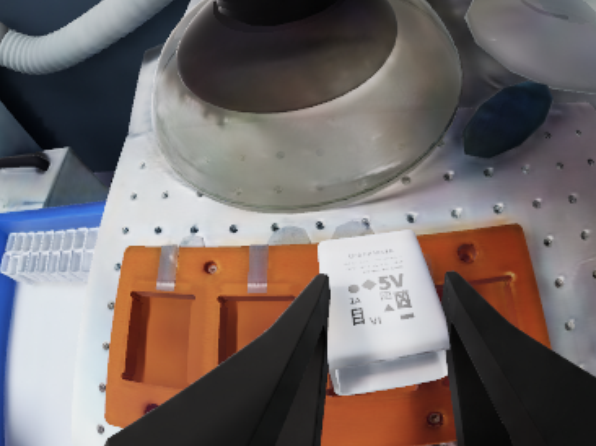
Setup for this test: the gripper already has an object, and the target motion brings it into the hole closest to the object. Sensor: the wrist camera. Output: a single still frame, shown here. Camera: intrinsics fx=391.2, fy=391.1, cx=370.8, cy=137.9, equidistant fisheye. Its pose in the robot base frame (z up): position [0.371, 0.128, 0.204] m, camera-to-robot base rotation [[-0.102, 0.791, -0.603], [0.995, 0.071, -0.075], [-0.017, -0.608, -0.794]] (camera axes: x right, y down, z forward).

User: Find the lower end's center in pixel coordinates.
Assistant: [379, 326]
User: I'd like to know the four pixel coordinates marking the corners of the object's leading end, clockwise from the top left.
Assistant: [324, 280], [411, 267], [445, 377], [338, 396]
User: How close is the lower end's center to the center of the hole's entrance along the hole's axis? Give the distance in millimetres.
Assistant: Unclear when looking along the axis: probably 33 to 51 mm. A look from the side would settle it.
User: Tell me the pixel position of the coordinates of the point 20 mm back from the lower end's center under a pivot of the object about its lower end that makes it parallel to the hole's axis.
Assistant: [379, 315]
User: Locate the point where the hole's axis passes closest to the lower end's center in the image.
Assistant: [364, 326]
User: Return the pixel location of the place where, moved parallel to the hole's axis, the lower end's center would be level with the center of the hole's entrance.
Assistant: [379, 342]
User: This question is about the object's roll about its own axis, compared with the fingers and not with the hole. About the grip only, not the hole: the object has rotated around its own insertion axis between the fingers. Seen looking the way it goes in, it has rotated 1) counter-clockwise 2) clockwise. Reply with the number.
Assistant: 1
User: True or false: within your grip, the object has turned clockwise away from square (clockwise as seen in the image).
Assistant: False
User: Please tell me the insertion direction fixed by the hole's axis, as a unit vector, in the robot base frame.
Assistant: [0.00, 0.00, -1.00]
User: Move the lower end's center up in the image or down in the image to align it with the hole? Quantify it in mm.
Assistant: 0 mm
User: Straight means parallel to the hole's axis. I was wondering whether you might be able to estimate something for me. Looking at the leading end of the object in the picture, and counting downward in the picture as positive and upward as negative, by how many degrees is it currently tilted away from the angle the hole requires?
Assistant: +19°
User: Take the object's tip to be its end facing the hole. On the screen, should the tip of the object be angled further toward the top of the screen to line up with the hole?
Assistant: Yes
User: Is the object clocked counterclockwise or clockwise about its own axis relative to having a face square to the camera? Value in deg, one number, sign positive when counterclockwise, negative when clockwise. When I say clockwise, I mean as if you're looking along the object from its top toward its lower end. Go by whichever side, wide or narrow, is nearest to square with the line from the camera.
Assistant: 10
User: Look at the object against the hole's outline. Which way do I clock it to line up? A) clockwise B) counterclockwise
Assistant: A
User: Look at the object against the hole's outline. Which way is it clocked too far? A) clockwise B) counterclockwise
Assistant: B
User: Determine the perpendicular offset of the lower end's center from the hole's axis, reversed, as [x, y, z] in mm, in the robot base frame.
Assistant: [0.4, -4.8, 0.0]
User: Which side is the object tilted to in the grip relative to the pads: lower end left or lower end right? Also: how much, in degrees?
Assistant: 0°
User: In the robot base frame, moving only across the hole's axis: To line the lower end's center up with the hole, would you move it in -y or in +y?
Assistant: -y
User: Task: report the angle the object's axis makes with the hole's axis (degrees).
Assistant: 19°
